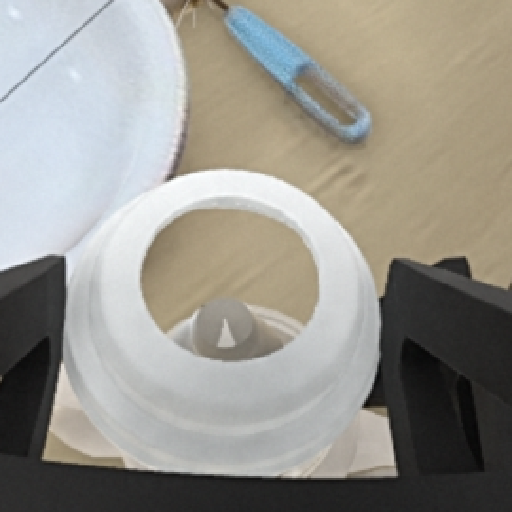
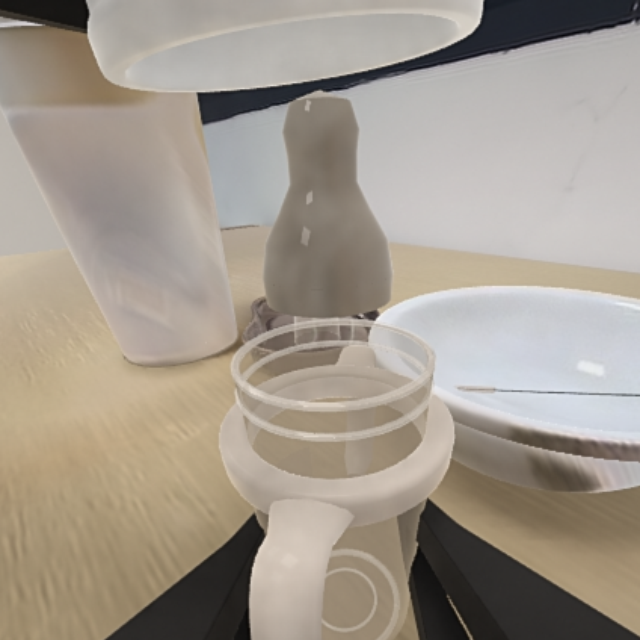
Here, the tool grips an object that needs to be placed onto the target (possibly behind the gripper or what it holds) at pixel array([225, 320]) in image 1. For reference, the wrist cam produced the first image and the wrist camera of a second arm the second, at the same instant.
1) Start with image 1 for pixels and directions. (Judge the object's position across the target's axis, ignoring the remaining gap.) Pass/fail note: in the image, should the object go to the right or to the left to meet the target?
To the right
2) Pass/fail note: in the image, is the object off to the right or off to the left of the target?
Off to the left
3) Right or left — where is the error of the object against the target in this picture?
Left
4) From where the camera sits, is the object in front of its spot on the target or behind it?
in front
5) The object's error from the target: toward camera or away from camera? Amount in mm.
Toward camera, 3.6 mm.
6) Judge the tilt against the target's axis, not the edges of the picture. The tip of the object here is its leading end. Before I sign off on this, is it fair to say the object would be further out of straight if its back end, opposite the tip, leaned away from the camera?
No
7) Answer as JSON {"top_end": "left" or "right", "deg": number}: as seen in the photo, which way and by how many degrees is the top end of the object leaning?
{"top_end": "right", "deg": 4}
